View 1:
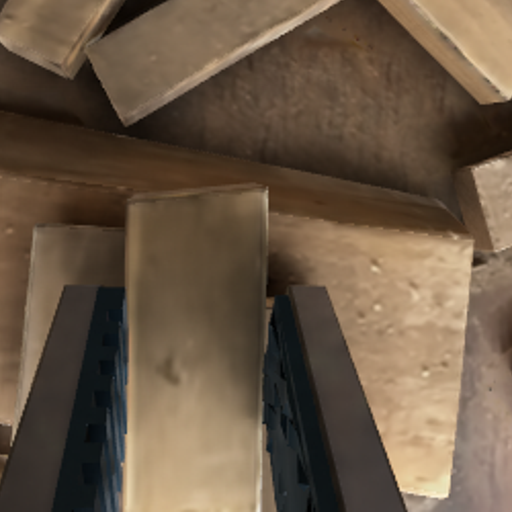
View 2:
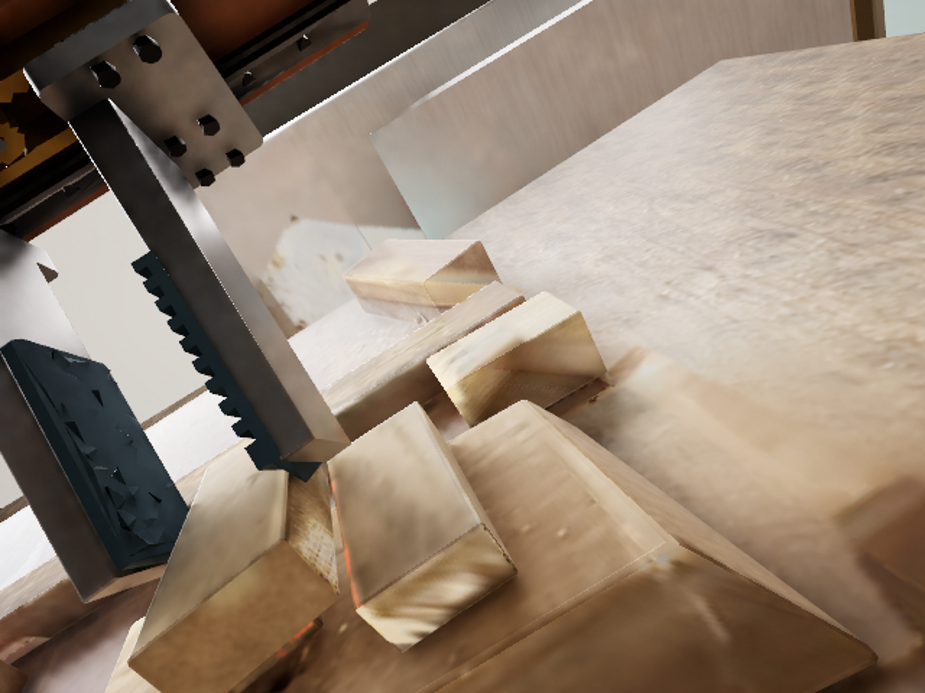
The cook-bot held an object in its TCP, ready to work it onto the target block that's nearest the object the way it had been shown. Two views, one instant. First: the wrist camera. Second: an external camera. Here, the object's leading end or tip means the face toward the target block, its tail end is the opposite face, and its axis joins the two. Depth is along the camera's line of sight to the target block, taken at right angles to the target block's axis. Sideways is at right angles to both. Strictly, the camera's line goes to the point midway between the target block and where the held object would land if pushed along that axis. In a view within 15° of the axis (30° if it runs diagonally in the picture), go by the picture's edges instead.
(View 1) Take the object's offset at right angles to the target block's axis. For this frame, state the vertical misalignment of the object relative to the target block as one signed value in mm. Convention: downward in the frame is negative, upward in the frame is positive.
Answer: +3.6 mm

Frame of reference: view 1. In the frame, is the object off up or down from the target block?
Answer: up

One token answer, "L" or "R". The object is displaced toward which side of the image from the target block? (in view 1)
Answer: R

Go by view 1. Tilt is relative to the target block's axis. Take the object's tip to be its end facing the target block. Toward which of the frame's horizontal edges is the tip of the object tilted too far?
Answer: Toward the top edge

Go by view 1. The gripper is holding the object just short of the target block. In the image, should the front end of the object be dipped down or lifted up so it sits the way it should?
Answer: down

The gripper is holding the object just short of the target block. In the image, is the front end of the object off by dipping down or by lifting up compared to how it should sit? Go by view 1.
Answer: up

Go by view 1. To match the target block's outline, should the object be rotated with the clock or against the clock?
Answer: with

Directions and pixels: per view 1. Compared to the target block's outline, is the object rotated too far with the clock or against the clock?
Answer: against
